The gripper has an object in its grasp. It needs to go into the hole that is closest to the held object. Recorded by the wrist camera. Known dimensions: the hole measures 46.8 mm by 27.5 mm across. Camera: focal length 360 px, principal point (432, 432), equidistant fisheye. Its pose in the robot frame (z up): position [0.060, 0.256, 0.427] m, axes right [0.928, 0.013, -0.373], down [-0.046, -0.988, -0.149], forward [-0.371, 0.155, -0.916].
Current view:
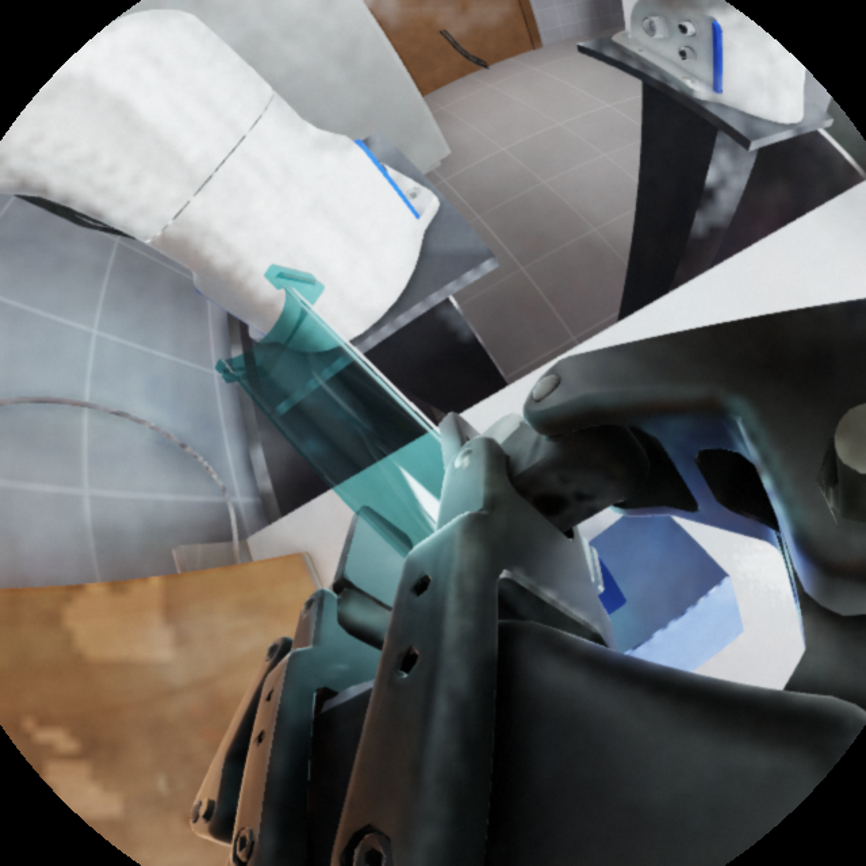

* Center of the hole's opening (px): (555, 613)
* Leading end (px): (547, 603)
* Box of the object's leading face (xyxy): [494, 548, 604, 655]
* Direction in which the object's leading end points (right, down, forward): [0.71, 0.70, -0.05]
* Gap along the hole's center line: 9 mm
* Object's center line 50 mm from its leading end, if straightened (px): (451, 506)
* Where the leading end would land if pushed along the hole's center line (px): (559, 615)
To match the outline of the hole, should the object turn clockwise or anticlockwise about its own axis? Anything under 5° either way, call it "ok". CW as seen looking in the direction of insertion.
Anticlockwise
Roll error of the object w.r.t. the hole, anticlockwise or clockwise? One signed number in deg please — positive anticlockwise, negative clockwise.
-8
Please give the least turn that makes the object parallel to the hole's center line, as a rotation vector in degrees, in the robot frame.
[9, 11, -6]
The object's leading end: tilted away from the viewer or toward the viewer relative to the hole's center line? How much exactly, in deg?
Toward, 15°
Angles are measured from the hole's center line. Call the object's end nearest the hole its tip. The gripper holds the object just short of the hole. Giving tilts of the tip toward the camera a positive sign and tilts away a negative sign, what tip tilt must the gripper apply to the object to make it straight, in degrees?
-15°
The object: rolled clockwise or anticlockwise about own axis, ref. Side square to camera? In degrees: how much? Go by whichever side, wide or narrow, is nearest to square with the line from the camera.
Clockwise, 28°
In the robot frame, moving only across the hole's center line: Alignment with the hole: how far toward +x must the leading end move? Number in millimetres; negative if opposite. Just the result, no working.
-2
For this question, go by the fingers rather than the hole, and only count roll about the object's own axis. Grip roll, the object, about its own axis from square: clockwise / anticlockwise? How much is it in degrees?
Clockwise, 9°
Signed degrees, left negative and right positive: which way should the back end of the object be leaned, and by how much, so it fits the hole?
+2°
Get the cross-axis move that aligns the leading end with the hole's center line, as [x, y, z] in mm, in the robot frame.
[-1.7, 0.2, -1.8]
